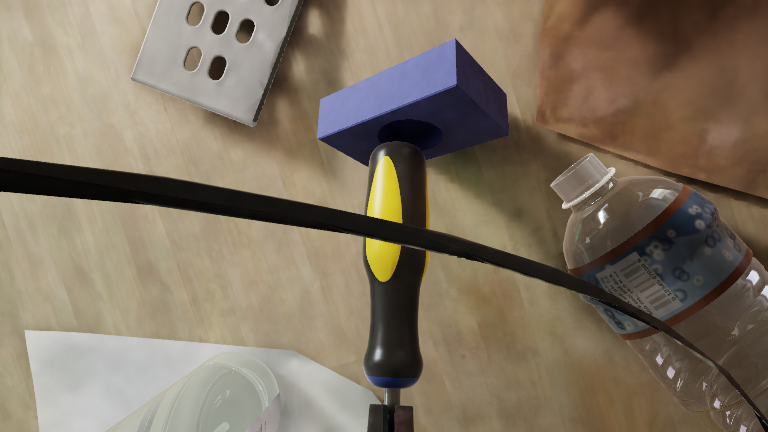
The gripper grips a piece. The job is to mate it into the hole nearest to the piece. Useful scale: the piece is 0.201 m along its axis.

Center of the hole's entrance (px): [409, 136]
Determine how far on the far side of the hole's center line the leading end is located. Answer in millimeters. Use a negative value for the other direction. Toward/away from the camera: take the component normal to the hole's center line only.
+0.1
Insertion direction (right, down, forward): [0.03, -0.94, 0.34]
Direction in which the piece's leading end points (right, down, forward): [0.03, -0.97, 0.26]
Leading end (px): [397, 146]
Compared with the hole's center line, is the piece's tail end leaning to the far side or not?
Yes
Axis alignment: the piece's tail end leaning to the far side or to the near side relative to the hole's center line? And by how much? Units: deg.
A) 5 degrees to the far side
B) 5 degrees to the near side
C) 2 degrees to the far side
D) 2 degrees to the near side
A
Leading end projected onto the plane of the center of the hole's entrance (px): [398, 136]
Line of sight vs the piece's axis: 67 degrees
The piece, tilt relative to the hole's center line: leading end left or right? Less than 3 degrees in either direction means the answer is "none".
none
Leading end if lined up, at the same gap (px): [409, 146]
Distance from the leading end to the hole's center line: 5.2 mm
